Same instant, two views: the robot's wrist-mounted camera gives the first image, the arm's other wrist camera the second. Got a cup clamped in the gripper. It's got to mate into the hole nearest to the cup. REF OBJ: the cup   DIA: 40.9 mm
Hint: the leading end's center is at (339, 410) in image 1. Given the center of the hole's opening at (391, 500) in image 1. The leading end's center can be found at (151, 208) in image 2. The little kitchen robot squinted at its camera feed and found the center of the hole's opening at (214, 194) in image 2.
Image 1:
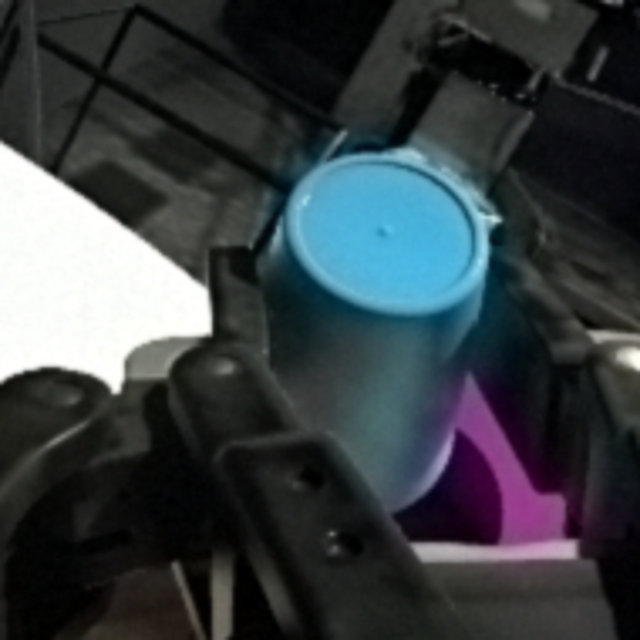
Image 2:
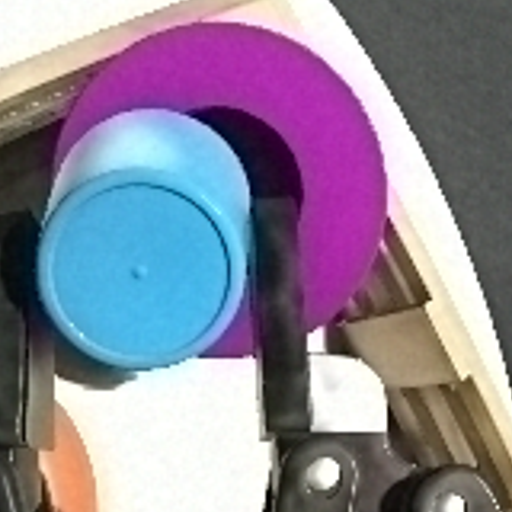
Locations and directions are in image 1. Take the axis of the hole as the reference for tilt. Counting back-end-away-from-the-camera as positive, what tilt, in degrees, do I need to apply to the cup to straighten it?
2 degrees
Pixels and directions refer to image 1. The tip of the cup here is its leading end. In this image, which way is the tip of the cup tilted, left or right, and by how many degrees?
Left, 9 degrees
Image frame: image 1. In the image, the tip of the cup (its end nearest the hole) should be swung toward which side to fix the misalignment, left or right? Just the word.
right
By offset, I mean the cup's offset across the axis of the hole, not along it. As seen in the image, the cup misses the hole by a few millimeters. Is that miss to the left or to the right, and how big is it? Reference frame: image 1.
To the left, 9.2 mm
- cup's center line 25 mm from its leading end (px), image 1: (358, 335)
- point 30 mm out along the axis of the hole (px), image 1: (390, 420)
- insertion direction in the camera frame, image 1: [0.12, 0.73, 0.67]
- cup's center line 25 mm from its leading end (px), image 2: (146, 232)
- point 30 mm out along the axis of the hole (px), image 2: (197, 209)
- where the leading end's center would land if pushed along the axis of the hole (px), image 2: (177, 191)
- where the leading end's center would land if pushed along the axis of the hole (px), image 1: (346, 499)
